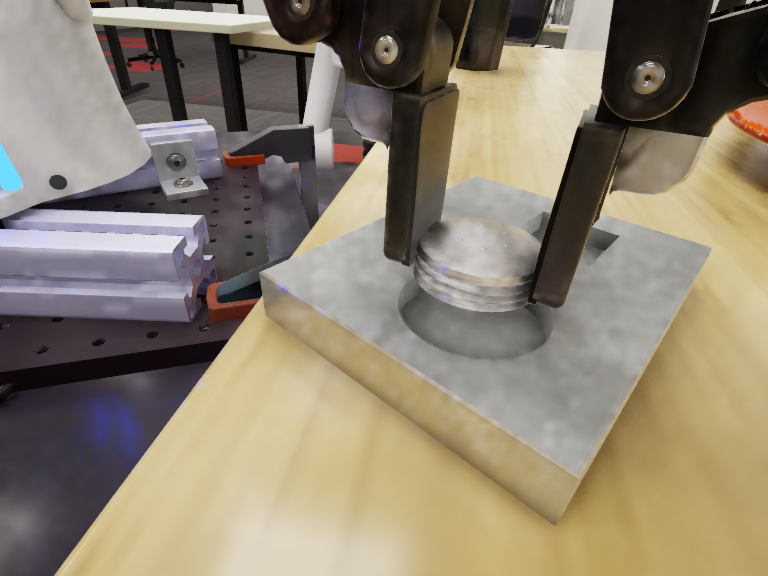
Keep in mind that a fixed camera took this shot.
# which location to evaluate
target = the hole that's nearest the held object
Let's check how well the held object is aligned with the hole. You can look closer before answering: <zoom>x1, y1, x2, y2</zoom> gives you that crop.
<zoom>330, 180, 590, 440</zoom>
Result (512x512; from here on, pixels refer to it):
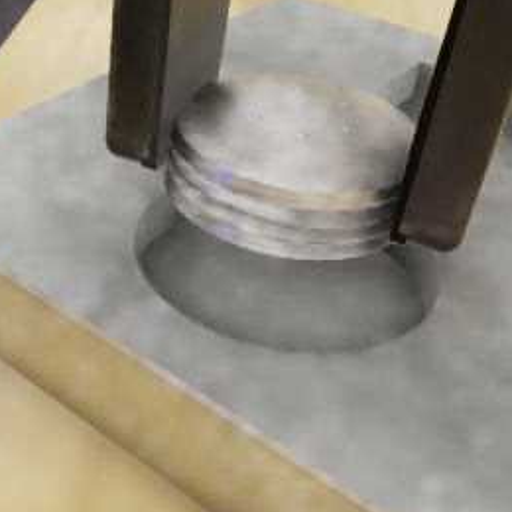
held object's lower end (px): (286, 186)
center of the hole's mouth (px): (284, 248)
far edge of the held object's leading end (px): (296, 130)
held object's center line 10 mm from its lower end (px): (300, 114)
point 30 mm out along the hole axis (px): (329, 7)
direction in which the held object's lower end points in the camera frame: [-0.05, 0.83, 0.56]
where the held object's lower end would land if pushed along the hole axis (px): (281, 212)
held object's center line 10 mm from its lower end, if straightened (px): (299, 115)
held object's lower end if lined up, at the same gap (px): (289, 221)
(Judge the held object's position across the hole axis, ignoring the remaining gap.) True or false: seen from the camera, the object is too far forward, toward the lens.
False
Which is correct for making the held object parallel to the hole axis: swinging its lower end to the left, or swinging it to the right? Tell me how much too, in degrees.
1 deg right
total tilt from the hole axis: 1 deg
